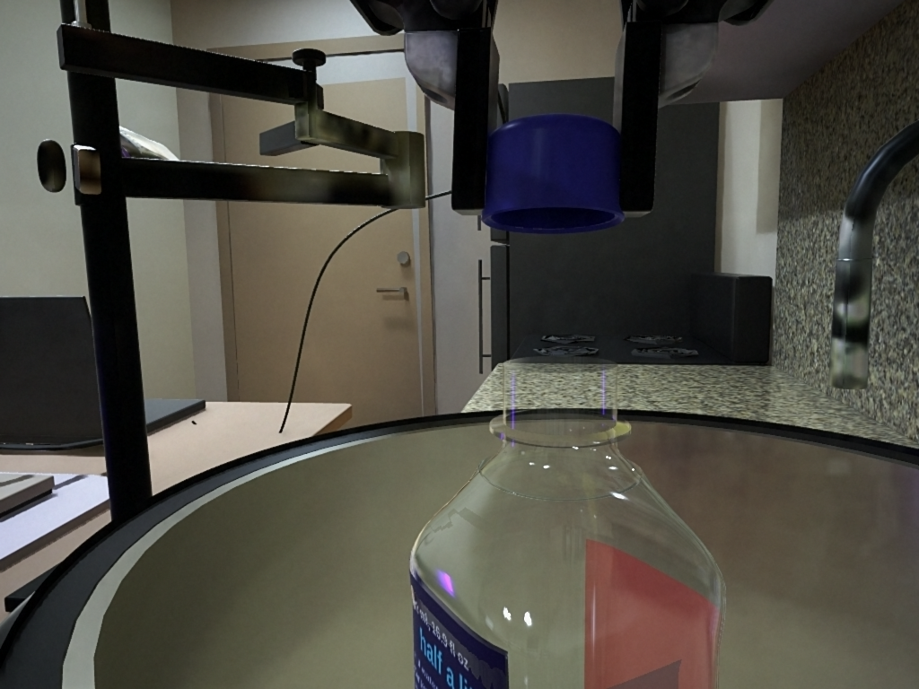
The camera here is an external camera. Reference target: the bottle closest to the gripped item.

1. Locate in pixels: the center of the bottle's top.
x=559, y=363

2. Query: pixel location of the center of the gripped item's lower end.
x=551, y=222

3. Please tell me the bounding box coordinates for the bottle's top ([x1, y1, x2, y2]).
[502, 355, 617, 373]

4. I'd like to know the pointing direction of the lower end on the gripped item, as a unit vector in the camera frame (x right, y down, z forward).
[-0.02, 1.00, -0.01]

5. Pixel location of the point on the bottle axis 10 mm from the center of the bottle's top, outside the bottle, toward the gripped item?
x=559, y=319

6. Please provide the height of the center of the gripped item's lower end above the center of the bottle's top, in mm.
31.5 mm

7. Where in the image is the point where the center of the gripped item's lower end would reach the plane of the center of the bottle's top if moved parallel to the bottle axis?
x=551, y=362

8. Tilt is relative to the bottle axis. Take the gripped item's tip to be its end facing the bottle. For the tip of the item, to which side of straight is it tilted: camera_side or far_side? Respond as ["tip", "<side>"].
["tip", "camera_side"]

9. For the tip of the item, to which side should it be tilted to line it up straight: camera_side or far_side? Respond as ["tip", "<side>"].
["tip", "far_side"]
